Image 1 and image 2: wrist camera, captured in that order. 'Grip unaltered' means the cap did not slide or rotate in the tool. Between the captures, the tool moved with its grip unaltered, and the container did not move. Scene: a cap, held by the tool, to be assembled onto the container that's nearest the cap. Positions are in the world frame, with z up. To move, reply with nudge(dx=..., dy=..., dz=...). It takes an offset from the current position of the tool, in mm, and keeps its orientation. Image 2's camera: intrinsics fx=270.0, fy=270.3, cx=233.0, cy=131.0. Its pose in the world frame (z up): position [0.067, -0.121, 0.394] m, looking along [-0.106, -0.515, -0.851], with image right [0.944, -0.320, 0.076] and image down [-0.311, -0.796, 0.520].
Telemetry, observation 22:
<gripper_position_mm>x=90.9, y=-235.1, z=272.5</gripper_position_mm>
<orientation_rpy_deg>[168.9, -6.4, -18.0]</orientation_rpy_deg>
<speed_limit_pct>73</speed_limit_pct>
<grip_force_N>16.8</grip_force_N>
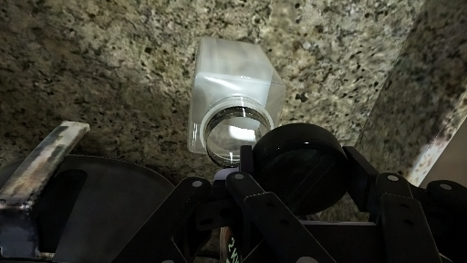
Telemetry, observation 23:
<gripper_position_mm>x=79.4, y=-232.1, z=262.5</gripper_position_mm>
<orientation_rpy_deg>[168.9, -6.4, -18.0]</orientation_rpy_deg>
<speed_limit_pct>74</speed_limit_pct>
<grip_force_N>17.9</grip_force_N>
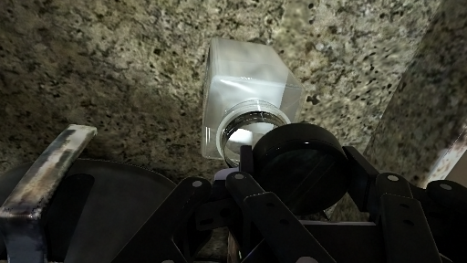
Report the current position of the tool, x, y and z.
x=79.4, y=-232.1, z=262.5
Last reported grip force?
17.9 N
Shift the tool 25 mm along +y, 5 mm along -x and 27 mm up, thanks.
nudge(dx=-5.0, dy=25.0, dz=27.0)
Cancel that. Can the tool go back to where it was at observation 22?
nudge(dx=11.5, dy=-3.0, dz=10.0)
